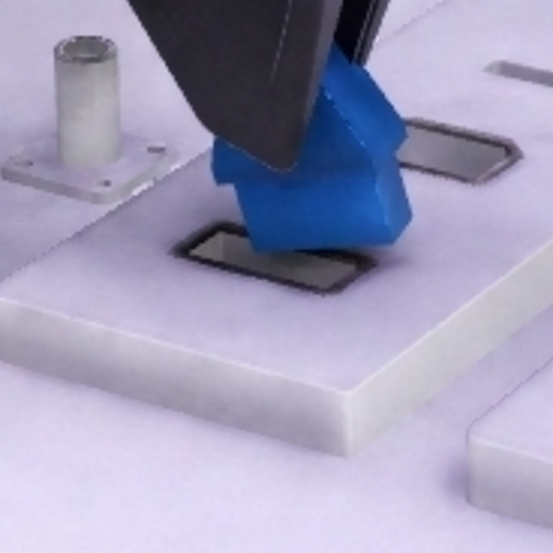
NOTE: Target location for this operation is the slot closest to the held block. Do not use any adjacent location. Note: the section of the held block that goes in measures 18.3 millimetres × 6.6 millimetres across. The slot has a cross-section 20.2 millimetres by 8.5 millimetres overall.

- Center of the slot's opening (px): [272, 257]
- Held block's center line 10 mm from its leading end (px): [311, 159]
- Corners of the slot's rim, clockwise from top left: [180, 252], [219, 225], [364, 262], [326, 289]
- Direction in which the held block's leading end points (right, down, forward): [0.26, 0.86, 0.44]
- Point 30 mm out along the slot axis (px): [267, 19]
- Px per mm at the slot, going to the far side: 3.6
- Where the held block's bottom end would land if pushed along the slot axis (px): [333, 261]

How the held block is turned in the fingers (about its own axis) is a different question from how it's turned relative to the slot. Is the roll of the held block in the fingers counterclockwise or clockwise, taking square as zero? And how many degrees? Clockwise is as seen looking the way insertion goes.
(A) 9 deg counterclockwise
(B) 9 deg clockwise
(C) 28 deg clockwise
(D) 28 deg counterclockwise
A

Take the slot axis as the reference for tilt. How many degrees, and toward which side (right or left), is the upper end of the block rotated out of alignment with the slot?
14° to the left

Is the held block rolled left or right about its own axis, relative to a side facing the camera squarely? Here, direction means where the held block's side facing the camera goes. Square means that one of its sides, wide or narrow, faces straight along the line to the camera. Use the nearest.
Left

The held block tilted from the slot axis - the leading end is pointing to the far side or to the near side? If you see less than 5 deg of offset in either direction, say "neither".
neither

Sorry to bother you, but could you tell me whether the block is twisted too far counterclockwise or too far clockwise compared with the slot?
Counterclockwise

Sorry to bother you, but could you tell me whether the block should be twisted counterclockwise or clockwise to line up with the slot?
Clockwise
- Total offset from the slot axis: 7 mm
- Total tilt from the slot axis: 14 deg
